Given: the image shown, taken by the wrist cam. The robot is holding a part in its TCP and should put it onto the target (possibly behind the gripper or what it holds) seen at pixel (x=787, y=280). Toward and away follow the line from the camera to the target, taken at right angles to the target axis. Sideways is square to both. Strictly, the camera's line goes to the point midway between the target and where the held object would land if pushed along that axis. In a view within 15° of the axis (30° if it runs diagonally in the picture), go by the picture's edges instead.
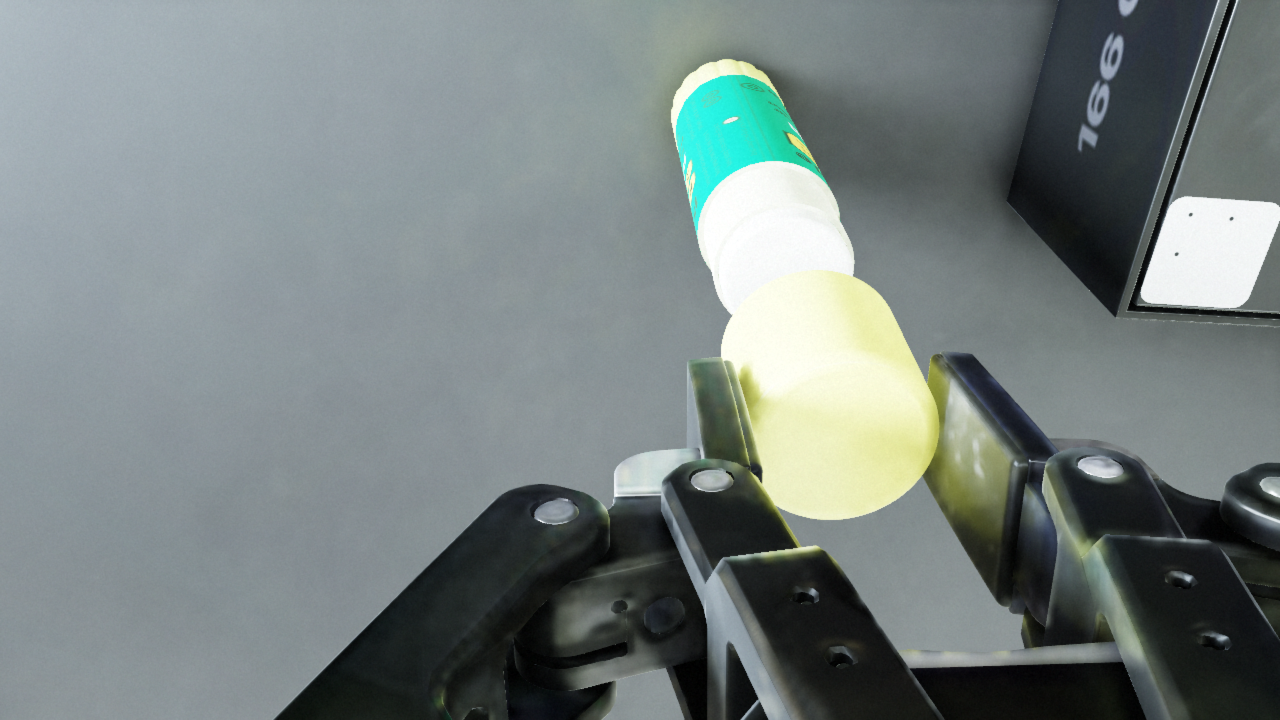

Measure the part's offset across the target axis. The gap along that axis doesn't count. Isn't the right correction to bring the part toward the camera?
Yes
